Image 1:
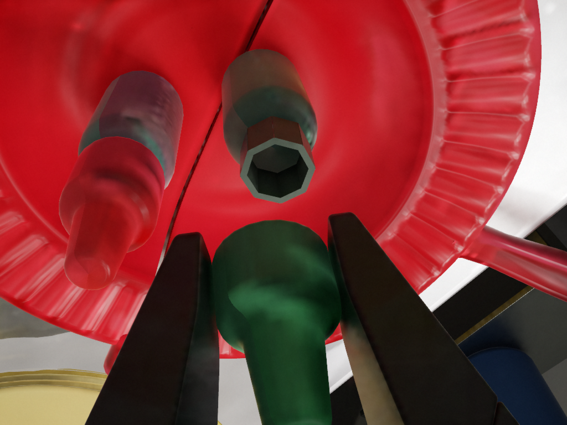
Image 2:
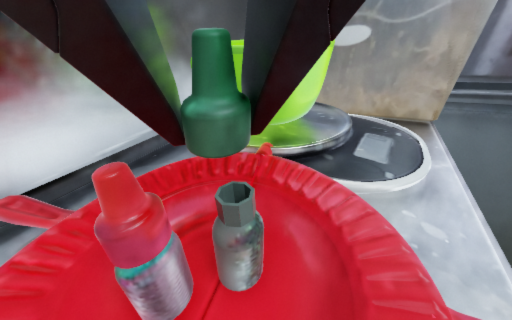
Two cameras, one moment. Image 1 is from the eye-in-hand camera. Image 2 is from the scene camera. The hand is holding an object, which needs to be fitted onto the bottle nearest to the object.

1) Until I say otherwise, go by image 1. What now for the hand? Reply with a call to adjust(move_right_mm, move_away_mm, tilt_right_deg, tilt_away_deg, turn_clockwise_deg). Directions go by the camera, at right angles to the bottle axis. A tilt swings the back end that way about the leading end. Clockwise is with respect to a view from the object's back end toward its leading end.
adjust(3.0, -3.6, -1, -6, 0)
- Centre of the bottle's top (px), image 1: (277, 171)
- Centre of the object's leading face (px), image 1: (270, 259)
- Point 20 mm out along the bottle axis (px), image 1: (284, 227)
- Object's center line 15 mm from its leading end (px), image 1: (277, 331)
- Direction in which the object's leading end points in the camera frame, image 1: [-0.09, -0.65, 0.75]
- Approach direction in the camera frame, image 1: [-0.07, -0.56, 0.82]
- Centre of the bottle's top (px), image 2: (234, 192)
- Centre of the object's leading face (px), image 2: (219, 142)
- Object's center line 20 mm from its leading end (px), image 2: (210, 76)
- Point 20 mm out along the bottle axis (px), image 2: (228, 147)
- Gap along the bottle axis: 24.0 mm
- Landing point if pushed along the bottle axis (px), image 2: (228, 199)
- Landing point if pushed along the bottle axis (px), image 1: (265, 187)
